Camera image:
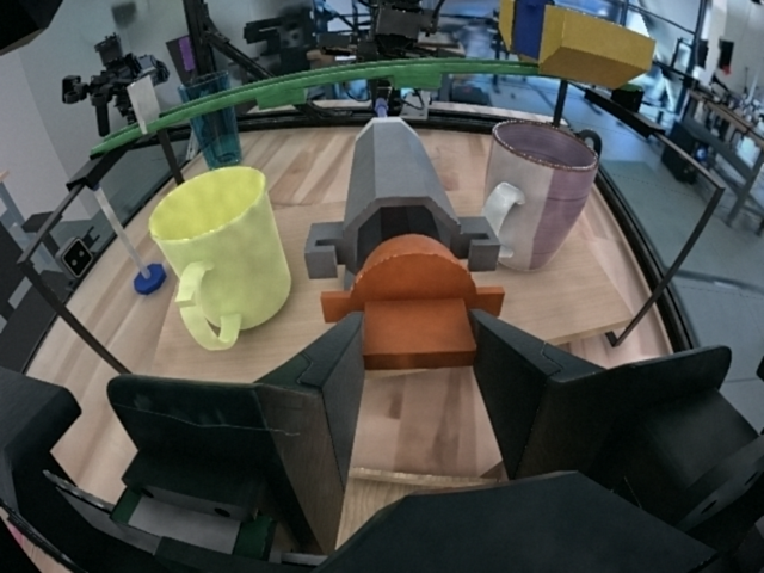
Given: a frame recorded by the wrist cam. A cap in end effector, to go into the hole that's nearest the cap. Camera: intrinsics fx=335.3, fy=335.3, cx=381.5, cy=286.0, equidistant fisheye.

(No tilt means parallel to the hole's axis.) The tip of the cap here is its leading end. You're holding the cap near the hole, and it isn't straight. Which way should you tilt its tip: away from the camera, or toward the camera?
toward
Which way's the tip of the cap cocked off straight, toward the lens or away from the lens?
Away
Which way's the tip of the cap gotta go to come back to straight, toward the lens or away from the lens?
Toward
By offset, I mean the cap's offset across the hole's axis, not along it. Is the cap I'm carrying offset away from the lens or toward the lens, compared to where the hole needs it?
It's offset away from the lens.
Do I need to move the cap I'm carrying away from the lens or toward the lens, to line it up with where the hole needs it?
I need to move it toward the lens.
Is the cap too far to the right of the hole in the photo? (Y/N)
Y
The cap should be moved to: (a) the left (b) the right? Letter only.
a
